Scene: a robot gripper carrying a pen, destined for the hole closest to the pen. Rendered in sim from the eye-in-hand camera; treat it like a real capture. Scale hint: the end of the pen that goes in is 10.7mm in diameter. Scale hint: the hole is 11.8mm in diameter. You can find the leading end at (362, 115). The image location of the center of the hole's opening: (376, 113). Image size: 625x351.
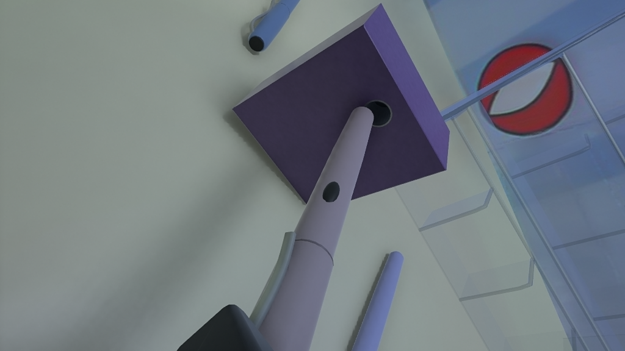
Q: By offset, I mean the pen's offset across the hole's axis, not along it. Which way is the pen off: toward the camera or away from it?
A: Away from the camera, 2 mm.
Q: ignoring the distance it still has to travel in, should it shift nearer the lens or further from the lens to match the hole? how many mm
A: nearer the lens, 2 mm
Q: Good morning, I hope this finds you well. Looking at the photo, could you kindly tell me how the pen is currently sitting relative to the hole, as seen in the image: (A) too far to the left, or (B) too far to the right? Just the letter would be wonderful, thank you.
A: A
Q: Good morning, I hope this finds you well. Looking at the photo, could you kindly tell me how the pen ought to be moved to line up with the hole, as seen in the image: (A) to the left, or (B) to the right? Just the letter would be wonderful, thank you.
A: B
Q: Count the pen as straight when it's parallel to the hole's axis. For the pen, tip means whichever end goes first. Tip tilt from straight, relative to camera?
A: 4° away from the camera.
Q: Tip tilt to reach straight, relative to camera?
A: 4° toward the camera.
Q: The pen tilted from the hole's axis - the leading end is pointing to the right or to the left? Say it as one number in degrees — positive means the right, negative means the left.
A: -2
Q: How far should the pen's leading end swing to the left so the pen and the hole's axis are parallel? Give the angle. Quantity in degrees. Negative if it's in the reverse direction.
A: -2
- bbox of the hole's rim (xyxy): [363, 101, 390, 125]
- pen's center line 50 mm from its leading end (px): (338, 179)
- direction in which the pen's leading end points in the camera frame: [0.27, -0.56, 0.79]
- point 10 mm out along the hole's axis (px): (372, 124)
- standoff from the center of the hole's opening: 0.003 m
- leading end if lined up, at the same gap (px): (375, 116)
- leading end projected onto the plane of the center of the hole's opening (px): (364, 112)
